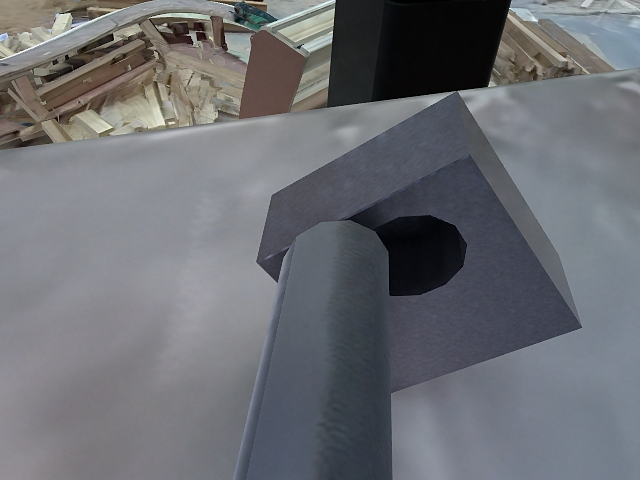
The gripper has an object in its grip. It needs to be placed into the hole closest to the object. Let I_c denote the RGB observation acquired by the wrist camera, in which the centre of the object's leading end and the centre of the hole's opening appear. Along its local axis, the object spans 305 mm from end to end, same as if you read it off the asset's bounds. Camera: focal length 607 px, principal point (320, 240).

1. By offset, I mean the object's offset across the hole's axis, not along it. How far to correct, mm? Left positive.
-26 mm

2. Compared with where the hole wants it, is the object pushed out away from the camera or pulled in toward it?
Pulled in

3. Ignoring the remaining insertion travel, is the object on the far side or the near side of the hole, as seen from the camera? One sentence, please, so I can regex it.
It is on the near side.

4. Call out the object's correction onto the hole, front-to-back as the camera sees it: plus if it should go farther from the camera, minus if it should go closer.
+2 mm

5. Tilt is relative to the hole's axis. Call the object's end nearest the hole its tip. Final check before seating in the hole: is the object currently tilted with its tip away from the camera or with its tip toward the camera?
It is tilted with its tip 10° away from the camera.

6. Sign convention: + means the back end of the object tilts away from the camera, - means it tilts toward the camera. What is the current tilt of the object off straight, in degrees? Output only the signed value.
-10

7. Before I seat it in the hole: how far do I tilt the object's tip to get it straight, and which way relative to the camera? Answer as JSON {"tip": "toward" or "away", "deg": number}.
{"tip": "toward", "deg": 10}
